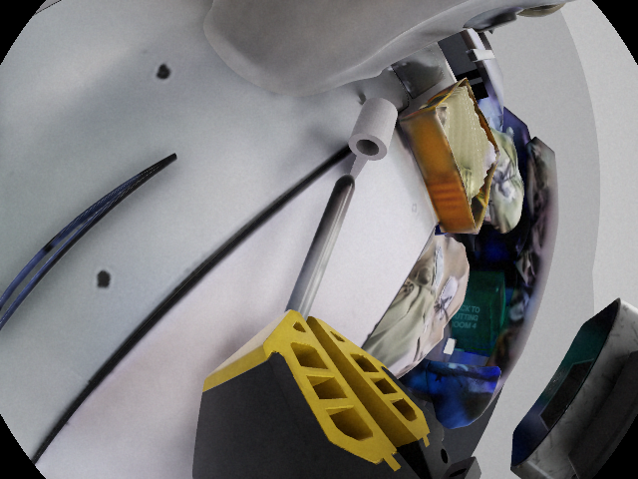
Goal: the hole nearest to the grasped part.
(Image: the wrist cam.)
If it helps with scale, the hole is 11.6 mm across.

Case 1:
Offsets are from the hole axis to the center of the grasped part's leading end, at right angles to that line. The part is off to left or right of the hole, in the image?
Left
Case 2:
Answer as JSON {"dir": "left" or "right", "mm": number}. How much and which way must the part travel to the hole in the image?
{"dir": "right", "mm": 4}
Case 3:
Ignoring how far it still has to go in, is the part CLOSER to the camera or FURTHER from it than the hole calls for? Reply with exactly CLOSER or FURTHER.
FURTHER
